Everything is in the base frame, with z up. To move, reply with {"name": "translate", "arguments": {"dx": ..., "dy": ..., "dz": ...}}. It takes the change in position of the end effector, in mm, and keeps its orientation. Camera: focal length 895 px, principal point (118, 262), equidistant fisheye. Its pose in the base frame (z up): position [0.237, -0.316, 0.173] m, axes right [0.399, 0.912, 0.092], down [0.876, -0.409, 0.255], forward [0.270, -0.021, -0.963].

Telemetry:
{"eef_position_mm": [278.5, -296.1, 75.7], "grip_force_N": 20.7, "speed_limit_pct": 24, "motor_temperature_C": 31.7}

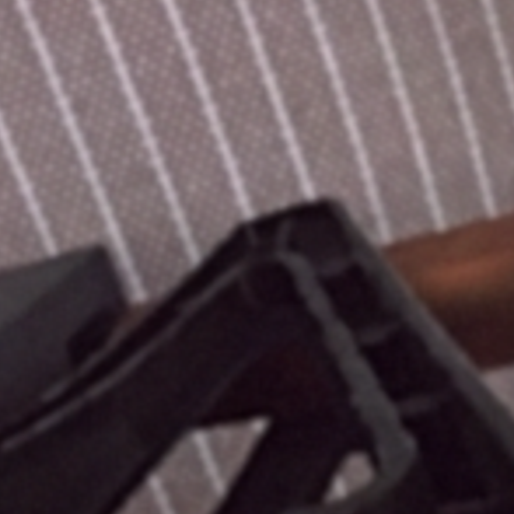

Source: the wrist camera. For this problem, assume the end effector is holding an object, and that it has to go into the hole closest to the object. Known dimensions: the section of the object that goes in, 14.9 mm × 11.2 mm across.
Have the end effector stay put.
{"name": "translate", "arguments": {"dx": 0.0, "dy": 0.0, "dz": 0.0}}
